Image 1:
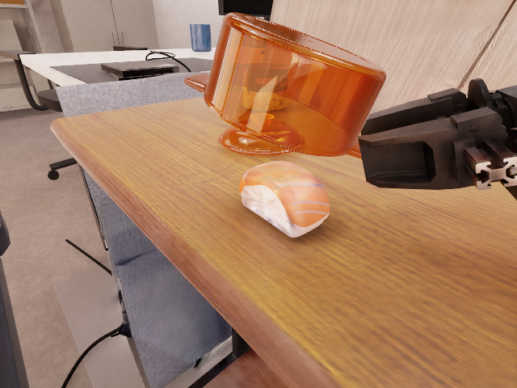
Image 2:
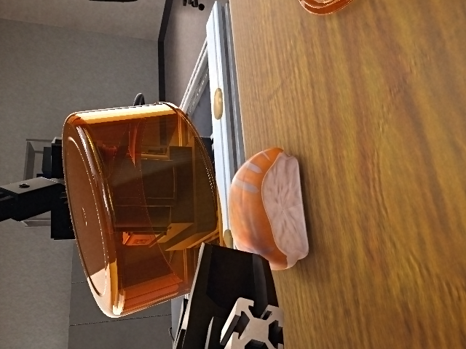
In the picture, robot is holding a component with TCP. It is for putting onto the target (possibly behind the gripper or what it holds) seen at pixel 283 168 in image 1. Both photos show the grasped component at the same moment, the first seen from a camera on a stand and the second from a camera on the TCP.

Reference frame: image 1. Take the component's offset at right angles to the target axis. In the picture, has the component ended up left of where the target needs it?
Yes
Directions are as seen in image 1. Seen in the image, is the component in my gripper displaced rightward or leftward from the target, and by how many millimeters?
Leftward, 3.3 mm
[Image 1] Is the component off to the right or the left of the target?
It's off to the left.
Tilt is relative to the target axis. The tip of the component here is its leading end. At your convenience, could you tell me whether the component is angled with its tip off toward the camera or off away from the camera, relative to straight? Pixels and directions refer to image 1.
Away
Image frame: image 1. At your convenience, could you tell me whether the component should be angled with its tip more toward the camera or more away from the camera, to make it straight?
Toward
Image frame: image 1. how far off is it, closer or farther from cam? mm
farther, 5.2 mm
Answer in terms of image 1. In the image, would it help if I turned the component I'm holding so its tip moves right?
Yes
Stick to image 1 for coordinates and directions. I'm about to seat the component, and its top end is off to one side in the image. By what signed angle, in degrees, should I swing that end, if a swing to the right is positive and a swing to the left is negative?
-17°
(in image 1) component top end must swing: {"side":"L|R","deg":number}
{"side":"L","deg":17}
